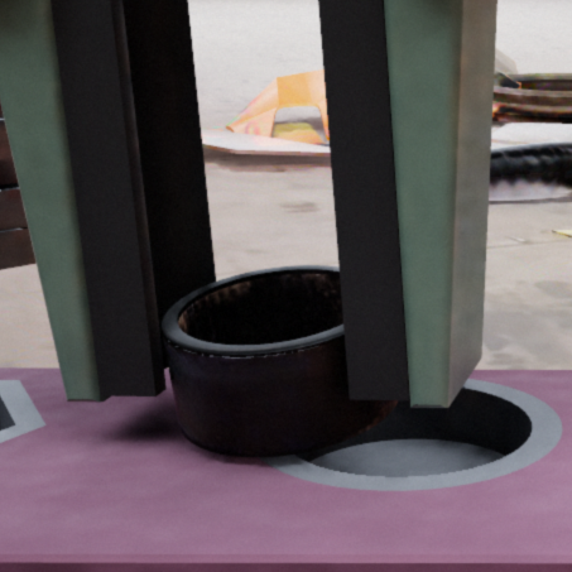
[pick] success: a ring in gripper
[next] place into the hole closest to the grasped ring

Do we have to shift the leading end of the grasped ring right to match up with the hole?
yes
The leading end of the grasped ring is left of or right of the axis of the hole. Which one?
left
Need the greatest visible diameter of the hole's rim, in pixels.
251
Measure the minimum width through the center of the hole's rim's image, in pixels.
92
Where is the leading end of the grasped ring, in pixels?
(291, 402)
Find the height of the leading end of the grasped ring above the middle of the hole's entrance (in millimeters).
3.1
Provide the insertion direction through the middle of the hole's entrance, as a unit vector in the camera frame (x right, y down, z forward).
[-0.01, 0.97, 0.25]
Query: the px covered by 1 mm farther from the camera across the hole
2.7
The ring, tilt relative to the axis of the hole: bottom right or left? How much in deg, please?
5° right
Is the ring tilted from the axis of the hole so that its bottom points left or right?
right
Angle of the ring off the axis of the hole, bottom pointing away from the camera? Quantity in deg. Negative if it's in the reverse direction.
6
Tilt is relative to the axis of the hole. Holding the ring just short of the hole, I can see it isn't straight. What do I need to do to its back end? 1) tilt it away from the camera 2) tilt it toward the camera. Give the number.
1
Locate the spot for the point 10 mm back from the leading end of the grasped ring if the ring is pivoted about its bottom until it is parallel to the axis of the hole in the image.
(288, 331)
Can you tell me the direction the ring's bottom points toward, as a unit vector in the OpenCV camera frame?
[0.07, 0.93, 0.37]
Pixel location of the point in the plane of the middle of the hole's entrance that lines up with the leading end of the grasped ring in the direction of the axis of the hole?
(291, 424)
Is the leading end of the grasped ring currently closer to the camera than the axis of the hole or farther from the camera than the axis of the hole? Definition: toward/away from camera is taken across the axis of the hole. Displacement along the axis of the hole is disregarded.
farther
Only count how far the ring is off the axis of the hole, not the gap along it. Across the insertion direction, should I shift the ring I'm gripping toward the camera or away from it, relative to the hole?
I should shift it toward the camera.
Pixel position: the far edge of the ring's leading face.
(292, 357)
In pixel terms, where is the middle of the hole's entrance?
(407, 426)
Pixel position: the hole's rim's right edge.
(530, 420)
